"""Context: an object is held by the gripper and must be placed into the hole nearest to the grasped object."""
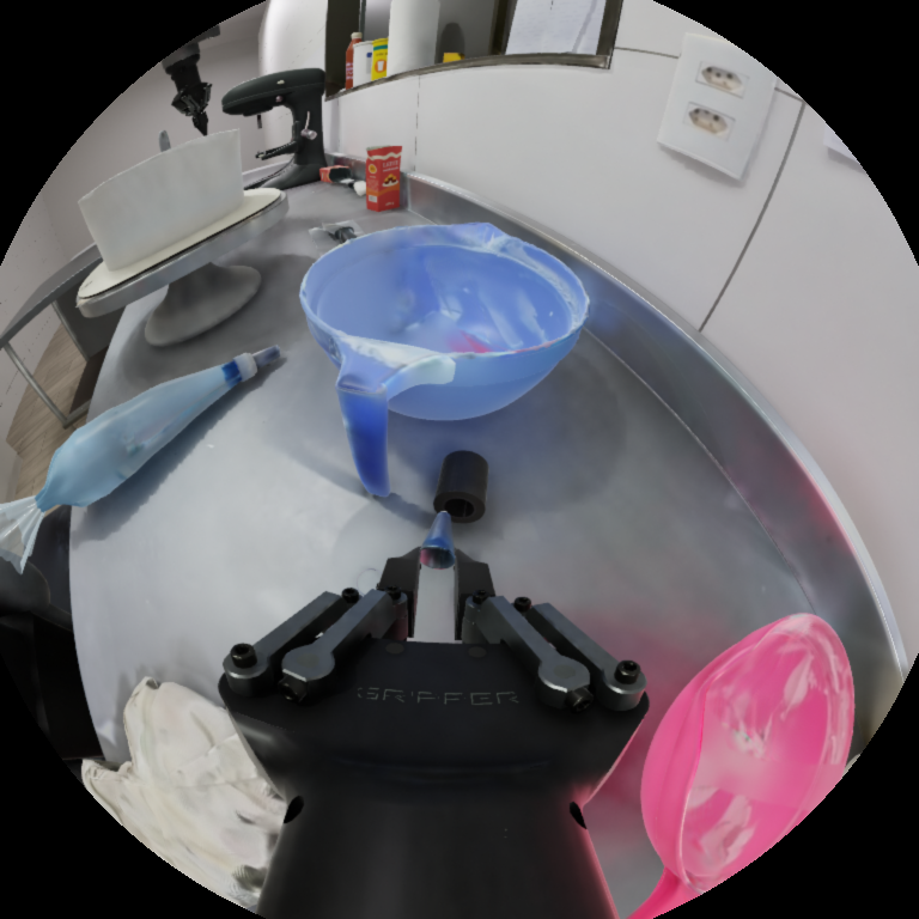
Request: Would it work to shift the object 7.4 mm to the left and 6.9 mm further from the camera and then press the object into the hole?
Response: No. That move goes the wrong way. Tilt the object's rear end 8° further from the camera, pivoting on its leading end. Shift the object 7.4 mm to the right and 6.9 mm further from the camera. Then guide it straight in.
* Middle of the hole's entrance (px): (459, 508)
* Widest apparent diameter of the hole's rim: 30 px
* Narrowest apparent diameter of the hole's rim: 18 px
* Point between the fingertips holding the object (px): (436, 551)
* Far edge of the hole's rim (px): (457, 516)
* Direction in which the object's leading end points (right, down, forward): [0.10, -0.59, 0.80]
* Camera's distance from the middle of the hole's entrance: 19.7 cm
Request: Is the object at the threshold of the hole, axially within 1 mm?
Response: No
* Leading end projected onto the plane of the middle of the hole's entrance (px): (447, 498)
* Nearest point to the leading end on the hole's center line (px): (456, 523)
